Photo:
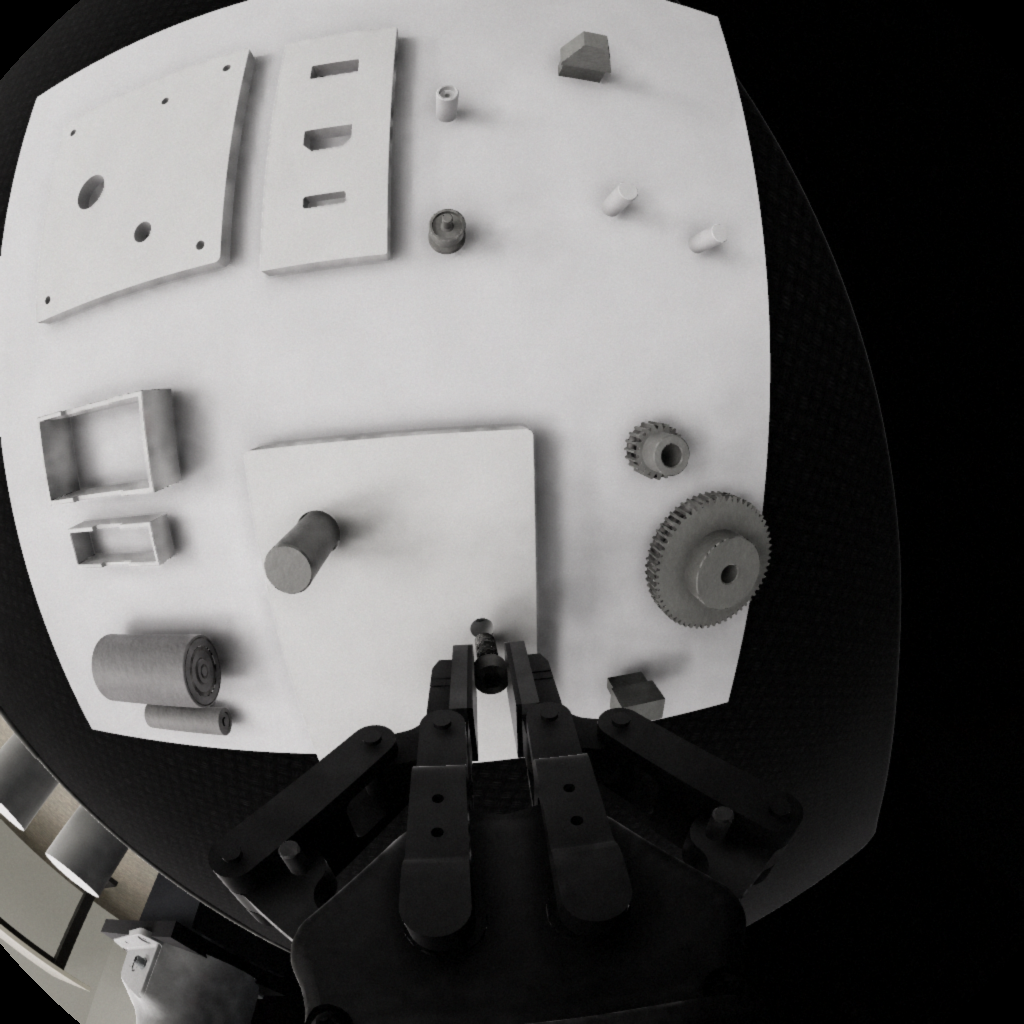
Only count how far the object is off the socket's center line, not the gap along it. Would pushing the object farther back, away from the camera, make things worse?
Yes

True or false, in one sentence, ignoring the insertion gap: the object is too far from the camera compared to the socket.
True, it is too far from the camera.

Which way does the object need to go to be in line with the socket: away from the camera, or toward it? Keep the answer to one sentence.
It needs to go toward the camera.
